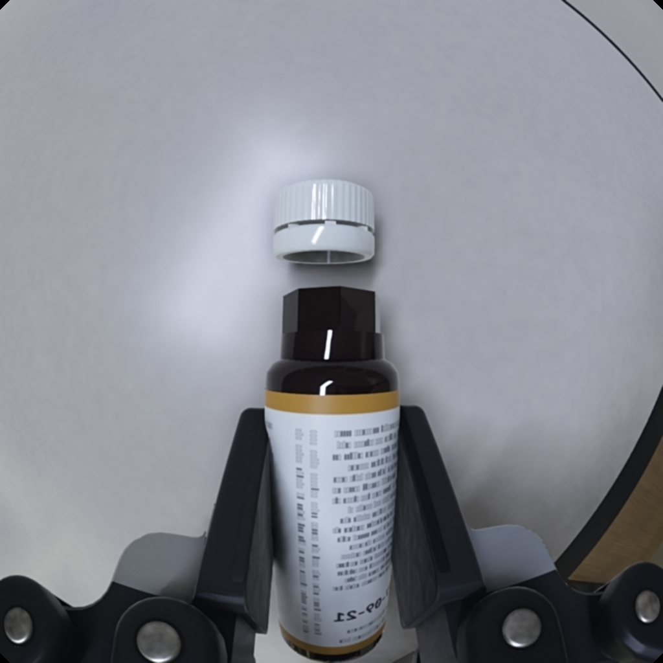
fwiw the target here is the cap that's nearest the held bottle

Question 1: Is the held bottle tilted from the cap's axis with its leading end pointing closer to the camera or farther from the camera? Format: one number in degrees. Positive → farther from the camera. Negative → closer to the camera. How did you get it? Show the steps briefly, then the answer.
If it were straight, the held bottle would be seen about 88° from end-on
It's seen about 78° from end-on
Its tail end leans 88 - 78 = 10° closer to the camera, so its leading end points farther from the camera
Answer: 10
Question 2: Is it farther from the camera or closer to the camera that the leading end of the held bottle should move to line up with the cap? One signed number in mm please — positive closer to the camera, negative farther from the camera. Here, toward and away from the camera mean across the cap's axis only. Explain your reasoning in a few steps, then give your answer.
Leading end at (332, 297), cap at (323, 257)
Gap along the axis ≈ 9.4 mm
Pushed straight in, it lands at (332, 246)
Its miss has a component of 10.4 px closer to the camera
Scale that way ≈ 0.82 px/mm
Offset = 10.4 / 0.82 = 12.7 mm
Answer: -12.7
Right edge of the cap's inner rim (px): (365, 257)
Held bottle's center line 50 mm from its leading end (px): (332, 549)
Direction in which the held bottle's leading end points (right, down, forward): [0.00, -1.00, 0.10]
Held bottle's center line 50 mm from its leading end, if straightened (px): (331, 526)
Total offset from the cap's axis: 12.9 mm
